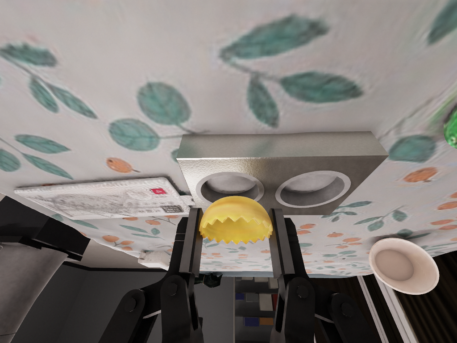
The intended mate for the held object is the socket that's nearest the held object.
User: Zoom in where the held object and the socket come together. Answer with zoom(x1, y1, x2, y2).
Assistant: zoom(170, 110, 310, 250)
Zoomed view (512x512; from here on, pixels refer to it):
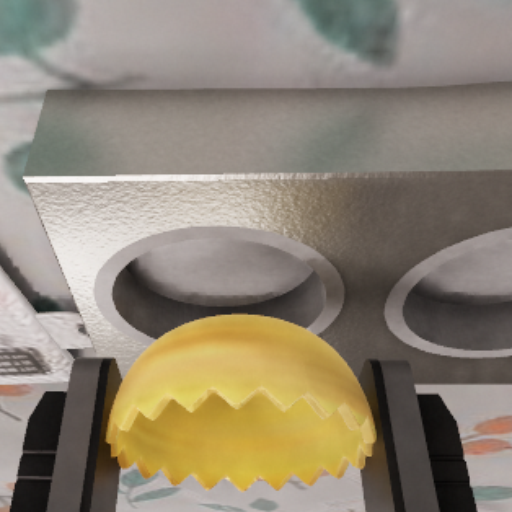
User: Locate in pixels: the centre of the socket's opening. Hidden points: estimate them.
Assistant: [218, 302]
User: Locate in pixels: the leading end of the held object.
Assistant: [239, 344]
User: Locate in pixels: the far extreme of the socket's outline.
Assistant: [219, 351]
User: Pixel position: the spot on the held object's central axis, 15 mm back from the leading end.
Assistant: [239, 419]
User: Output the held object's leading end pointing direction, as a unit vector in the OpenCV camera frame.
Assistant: [0.02, -0.79, 0.61]
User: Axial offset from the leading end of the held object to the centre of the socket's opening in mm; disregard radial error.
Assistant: 15 mm
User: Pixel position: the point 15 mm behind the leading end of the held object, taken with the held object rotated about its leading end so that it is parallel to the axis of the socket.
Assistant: [239, 419]
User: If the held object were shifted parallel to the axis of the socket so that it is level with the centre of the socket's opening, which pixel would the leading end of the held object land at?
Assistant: [238, 280]
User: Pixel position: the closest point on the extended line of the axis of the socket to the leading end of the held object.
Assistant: [217, 364]
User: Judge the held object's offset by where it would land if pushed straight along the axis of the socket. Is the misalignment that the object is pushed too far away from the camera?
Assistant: No
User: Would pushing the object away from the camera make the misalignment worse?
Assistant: No
